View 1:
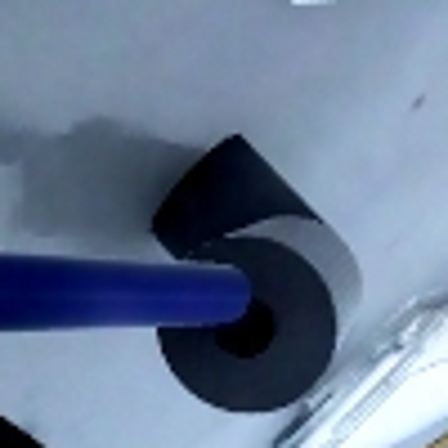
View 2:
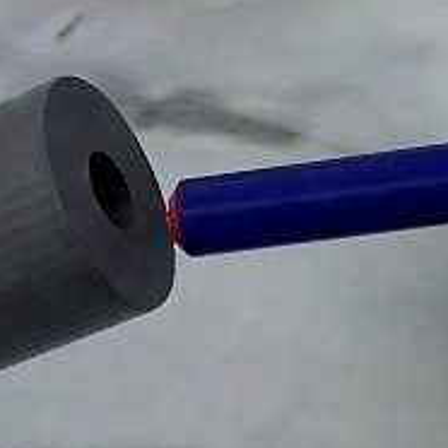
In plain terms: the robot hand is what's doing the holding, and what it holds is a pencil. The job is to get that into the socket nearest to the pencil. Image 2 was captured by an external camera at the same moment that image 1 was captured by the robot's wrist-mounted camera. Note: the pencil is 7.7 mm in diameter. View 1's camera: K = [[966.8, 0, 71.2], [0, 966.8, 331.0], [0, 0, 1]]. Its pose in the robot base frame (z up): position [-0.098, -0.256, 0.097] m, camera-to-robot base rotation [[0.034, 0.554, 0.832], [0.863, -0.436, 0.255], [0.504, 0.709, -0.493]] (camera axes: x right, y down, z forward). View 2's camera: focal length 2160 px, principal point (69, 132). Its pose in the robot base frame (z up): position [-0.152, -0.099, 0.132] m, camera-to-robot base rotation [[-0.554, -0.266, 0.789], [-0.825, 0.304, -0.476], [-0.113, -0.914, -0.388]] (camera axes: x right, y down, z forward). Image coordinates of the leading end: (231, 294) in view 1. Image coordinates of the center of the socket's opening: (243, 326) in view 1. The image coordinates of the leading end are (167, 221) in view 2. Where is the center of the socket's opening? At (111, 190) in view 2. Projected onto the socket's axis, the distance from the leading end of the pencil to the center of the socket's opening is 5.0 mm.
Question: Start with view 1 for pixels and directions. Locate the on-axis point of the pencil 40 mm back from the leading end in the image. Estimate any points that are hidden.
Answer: (33, 292)
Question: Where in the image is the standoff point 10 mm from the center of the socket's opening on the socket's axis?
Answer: (228, 340)
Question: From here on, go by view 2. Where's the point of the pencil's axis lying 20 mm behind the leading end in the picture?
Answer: (374, 193)
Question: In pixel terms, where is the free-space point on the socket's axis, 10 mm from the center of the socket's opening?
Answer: (199, 153)
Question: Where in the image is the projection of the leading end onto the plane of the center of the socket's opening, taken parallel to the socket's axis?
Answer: (123, 239)
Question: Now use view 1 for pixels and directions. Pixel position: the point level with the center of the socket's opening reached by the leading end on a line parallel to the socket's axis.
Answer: (239, 289)
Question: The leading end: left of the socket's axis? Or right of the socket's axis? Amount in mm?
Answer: left, 0.7 mm
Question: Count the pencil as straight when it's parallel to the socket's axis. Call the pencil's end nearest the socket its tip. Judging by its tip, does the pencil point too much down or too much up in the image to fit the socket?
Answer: down
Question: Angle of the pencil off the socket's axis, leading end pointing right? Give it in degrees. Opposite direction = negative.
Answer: 17
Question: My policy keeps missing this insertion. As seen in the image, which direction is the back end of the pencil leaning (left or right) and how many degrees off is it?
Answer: Left, 17 degrees
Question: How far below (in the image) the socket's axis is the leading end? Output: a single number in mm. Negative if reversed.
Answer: -5.1
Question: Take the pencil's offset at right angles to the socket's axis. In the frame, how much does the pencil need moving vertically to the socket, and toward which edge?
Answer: 5.1 mm, toward the bottom edge
